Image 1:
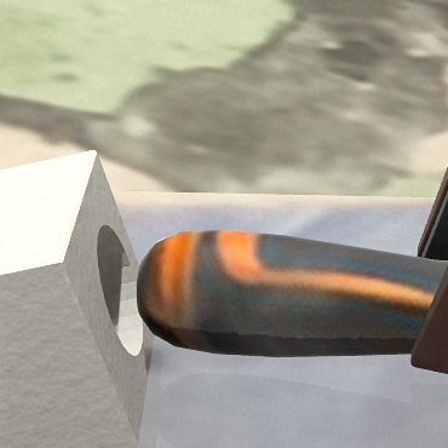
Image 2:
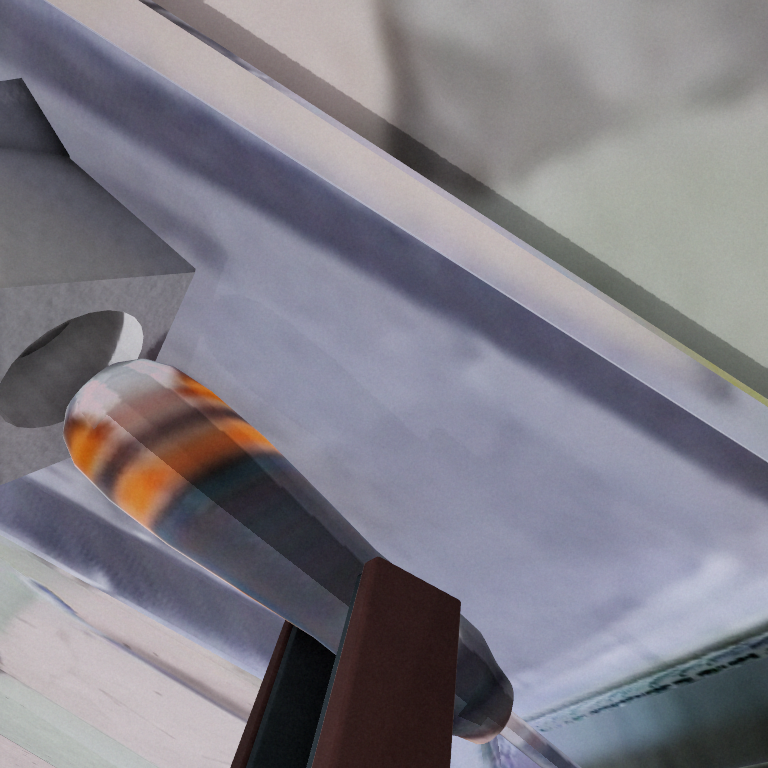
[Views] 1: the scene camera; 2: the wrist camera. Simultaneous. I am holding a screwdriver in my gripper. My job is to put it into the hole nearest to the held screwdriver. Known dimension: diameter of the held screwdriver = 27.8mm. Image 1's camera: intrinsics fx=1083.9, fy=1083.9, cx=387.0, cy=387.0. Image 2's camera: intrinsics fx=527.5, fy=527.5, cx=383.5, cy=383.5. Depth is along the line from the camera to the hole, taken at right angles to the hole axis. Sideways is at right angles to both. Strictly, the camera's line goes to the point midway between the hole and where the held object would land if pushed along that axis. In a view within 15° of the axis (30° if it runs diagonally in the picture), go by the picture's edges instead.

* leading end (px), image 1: (139, 286)
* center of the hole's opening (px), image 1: (121, 290)
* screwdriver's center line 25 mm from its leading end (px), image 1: (250, 294)
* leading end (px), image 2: (91, 385)
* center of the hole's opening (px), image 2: (77, 370)
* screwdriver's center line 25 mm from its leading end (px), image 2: (190, 466)
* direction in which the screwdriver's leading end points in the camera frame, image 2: [-0.75, -0.66, -0.11]
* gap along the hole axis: 4 mm
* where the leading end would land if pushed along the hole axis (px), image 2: (77, 371)
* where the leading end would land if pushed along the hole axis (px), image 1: (120, 290)
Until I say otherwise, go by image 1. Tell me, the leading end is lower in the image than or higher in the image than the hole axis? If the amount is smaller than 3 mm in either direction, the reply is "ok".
ok
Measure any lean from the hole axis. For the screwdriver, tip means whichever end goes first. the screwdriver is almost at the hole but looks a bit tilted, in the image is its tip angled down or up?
its tip is angled up.
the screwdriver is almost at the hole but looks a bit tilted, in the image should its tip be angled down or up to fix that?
its tip should be angled down.
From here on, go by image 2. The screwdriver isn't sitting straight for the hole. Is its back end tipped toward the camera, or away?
Away
